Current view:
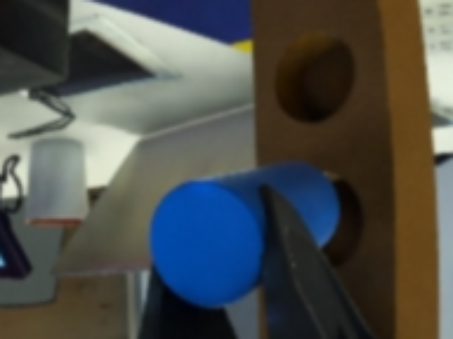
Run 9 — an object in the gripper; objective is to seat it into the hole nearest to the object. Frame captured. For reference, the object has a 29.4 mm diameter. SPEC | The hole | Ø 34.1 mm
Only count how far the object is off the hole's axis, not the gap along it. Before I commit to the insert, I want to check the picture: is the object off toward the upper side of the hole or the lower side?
It's off toward the upper side in the picture.
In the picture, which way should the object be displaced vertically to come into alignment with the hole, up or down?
Down
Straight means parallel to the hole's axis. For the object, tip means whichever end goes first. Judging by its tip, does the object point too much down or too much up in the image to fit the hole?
up
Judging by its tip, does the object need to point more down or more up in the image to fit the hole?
down
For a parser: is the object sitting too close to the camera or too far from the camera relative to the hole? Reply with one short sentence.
It is too close to the camera.
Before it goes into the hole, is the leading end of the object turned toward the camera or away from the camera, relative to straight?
away
